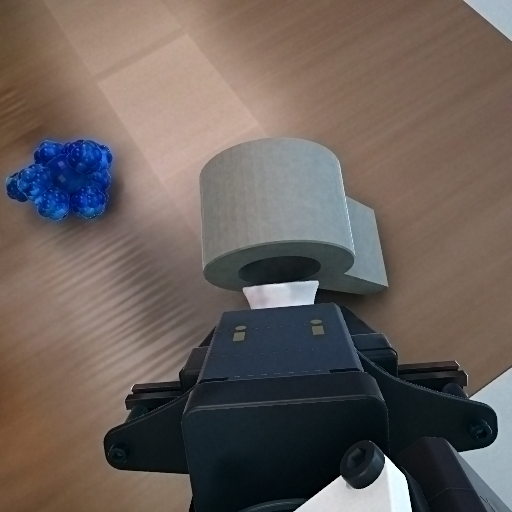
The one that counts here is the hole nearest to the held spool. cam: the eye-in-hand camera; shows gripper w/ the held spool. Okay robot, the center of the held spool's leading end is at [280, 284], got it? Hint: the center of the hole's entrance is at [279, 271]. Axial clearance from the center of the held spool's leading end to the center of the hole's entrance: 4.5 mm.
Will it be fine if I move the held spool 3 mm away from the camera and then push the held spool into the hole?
No. That move goes the wrong way. Swing the held spool's rear end 15° towards the camera, pivoting on its leading end. Move the held spool 3 mm towards the camera. Then guide it straight in.
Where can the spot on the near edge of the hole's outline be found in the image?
[277, 256]
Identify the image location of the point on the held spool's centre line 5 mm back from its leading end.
[281, 297]
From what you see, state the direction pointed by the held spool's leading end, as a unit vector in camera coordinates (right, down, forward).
[-0.09, -0.99, 0.09]
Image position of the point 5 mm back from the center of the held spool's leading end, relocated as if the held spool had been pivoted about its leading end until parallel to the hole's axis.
[281, 296]
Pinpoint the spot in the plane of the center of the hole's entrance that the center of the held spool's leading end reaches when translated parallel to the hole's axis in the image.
[279, 273]
